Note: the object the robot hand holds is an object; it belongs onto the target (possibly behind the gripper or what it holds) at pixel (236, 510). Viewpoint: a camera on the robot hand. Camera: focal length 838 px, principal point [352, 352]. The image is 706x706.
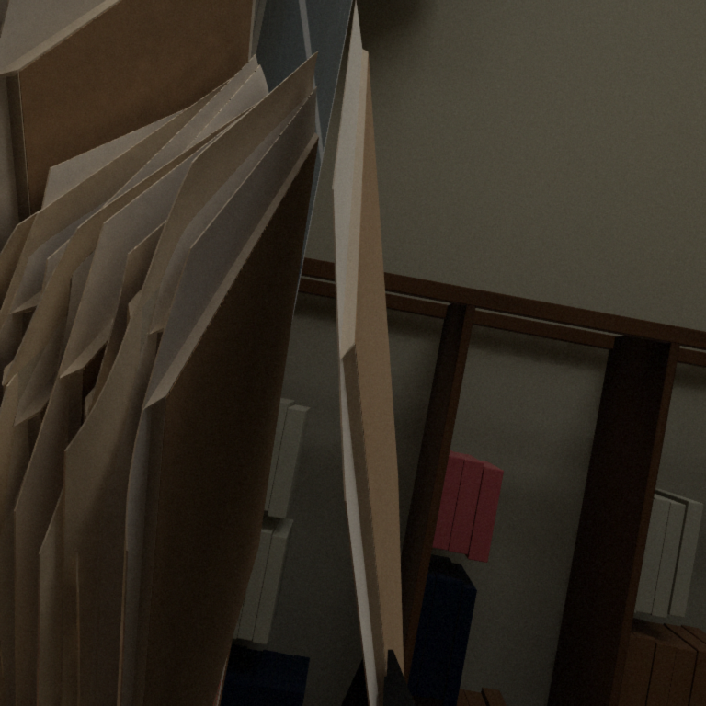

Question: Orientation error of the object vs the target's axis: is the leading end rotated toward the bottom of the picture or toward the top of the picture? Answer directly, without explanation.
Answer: down

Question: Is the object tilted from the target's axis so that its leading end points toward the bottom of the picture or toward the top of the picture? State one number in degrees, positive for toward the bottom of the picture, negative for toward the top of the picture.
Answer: 12.9
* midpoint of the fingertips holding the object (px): [380, 650]

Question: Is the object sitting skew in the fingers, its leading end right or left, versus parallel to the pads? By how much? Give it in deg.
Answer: 89.5° left
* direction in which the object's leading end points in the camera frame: [-1.00, 0.06, 0.07]

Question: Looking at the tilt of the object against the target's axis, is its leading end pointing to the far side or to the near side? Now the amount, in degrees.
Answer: 5.8° to the far side

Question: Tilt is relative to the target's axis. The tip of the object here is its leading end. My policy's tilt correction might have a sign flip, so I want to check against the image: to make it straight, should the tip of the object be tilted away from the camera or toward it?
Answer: The tip should be tilted toward the camera.
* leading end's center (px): [377, 443]
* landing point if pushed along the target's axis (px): [253, 420]

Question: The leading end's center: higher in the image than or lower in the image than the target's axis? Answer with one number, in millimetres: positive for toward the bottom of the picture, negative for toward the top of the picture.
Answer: -26.1

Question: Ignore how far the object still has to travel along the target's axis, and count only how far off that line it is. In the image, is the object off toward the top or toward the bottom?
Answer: Top

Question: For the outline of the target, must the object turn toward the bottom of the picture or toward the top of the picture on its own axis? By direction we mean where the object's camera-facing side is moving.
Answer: up

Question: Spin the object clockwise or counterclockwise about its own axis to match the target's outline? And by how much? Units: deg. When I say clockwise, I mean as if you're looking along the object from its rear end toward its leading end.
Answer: 5.9° clockwise
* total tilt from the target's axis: 14.2°
